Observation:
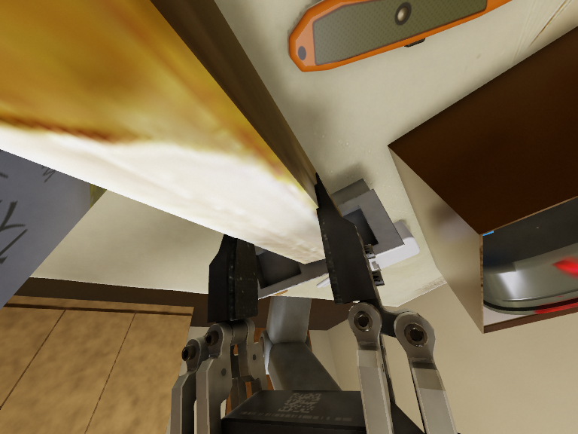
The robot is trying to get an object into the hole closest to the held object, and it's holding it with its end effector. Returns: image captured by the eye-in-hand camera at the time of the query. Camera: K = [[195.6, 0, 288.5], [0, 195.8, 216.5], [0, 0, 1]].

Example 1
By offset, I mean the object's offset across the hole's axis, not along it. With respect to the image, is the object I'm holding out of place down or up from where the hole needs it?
down

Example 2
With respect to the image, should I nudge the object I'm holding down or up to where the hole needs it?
up

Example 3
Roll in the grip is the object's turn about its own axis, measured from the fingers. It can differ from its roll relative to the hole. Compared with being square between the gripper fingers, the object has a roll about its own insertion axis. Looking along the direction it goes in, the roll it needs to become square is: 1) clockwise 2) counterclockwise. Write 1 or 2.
1

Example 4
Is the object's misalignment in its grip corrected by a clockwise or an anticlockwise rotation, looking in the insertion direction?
Clockwise

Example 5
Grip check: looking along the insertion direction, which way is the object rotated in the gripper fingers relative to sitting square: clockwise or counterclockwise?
Counterclockwise

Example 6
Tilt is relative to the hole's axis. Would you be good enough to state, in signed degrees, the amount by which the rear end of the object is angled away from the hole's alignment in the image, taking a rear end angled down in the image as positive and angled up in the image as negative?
-8°

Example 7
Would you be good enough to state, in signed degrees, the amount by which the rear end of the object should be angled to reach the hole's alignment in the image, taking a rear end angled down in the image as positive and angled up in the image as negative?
+8°

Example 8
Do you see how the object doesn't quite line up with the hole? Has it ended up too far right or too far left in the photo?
It's ended up too far left.

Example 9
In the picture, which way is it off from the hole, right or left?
left

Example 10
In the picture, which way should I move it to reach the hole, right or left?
right

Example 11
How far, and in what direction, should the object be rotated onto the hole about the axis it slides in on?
6 degrees counterclockwise
